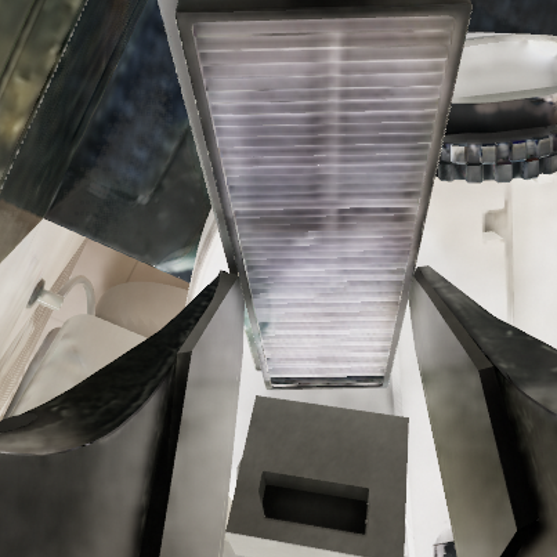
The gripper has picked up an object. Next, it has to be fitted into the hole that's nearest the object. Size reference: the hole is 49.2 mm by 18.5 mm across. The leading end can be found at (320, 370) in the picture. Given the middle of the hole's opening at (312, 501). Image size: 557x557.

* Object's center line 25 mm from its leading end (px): (319, 339)
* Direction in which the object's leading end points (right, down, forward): [0.03, 0.65, 0.76]
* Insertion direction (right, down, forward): [0.04, 0.71, 0.70]
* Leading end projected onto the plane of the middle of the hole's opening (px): (324, 474)
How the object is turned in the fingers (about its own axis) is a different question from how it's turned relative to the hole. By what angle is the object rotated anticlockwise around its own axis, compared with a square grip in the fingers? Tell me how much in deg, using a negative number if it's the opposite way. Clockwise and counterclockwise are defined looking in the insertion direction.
-1
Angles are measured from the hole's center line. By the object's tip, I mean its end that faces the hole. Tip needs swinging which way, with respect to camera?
Toward the camera.
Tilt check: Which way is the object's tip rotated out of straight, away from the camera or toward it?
The tip is rotated 5° away from the camera.
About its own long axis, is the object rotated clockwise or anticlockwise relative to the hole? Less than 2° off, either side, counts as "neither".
Anticlockwise
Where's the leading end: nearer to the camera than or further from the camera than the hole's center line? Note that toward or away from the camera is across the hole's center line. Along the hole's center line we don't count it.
Further
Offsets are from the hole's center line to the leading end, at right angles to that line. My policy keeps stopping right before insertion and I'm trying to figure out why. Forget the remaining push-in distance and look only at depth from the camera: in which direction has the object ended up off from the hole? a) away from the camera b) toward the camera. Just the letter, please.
a
